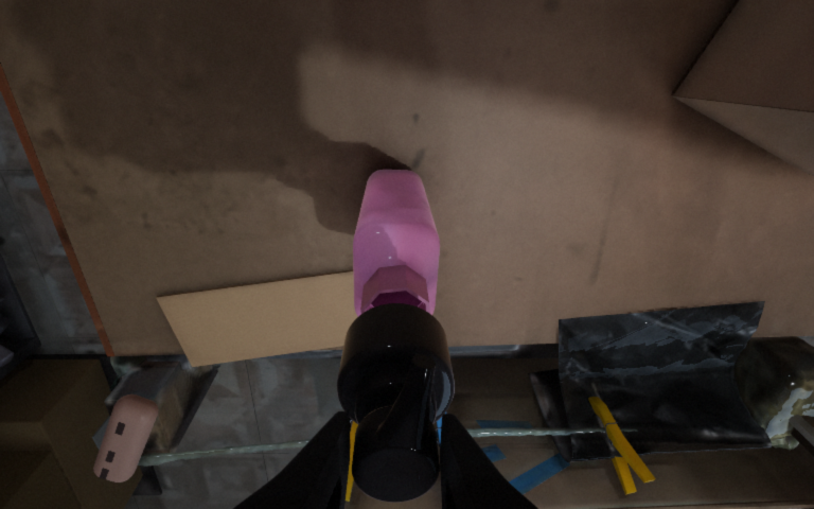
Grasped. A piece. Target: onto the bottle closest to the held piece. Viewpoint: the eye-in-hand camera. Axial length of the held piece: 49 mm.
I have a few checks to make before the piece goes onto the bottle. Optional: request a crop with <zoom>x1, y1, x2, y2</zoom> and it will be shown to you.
<zoom>260, 189, 580, 509</zoom>
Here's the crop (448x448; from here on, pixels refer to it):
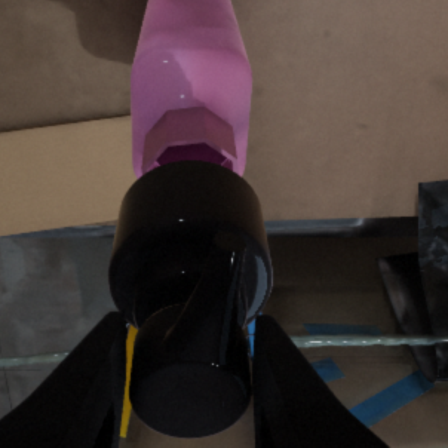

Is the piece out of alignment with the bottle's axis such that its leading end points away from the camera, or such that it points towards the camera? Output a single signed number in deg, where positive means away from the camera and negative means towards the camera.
1

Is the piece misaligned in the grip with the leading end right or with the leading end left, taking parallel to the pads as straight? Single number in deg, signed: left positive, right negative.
2

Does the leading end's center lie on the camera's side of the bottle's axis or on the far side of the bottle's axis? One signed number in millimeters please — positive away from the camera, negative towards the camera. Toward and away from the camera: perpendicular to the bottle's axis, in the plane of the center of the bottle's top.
-6.5

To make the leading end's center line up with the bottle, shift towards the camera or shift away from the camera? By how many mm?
away, 6.5 mm

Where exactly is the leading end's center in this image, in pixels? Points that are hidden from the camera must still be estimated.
(190, 221)

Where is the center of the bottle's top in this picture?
(191, 180)

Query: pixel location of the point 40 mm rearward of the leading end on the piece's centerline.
(190, 357)

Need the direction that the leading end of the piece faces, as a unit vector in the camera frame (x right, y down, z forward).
[-0.02, -0.42, 0.91]

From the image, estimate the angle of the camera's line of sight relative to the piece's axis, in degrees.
37°

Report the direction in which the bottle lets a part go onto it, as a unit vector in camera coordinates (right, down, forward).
[-0.03, -0.44, 0.90]

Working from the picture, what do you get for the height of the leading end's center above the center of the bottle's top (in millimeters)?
26.6 mm

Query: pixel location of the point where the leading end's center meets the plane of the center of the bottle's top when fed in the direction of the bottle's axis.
(190, 162)

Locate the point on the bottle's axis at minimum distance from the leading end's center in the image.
(192, 242)

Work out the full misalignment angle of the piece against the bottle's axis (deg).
2°
